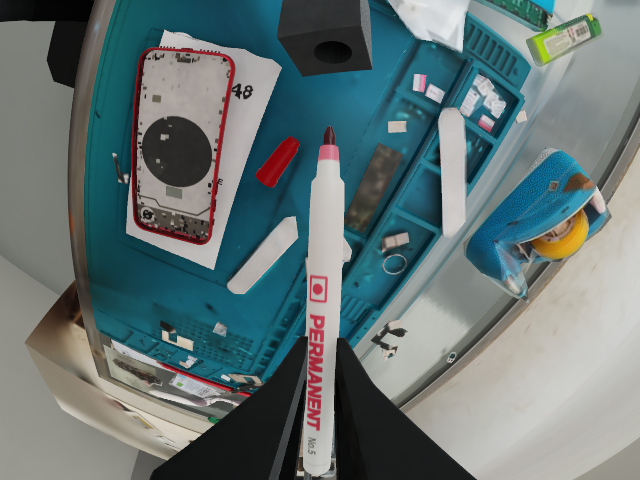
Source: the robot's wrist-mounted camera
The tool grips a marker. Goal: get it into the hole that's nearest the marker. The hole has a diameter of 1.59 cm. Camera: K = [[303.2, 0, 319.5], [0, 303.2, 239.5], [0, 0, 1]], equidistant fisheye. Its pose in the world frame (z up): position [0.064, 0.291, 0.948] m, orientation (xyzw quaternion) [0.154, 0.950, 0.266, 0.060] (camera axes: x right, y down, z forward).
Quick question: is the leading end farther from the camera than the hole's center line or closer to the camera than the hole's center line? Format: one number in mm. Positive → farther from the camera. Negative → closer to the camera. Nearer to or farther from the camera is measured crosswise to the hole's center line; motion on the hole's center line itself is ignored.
-0.2

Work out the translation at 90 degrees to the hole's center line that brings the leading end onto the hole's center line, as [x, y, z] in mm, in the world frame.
[-0.1, 0.2, -0.2]

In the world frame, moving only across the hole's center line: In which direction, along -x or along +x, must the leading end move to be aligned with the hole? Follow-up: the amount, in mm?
-x, 0.1 mm

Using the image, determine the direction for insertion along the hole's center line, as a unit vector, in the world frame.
[-0.29, -0.77, -0.57]

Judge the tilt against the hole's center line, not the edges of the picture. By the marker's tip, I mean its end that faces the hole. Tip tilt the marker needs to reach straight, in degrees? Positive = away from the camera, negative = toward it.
+4°

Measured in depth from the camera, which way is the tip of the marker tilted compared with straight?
Toward the camera

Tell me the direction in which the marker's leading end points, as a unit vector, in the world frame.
[-0.30, -0.81, -0.50]
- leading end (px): (329, 125)
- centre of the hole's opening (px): (332, 52)
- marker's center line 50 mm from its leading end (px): (325, 262)
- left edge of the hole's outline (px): (313, 52)
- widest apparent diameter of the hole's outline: 39 px
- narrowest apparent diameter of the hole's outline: 23 px
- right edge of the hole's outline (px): (352, 53)
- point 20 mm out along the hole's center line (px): (331, 92)
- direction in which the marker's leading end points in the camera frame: [0.04, -1.00, -0.02]

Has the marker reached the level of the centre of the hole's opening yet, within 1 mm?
no
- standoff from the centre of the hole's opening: 35.0 mm
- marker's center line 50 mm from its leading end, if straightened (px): (324, 262)
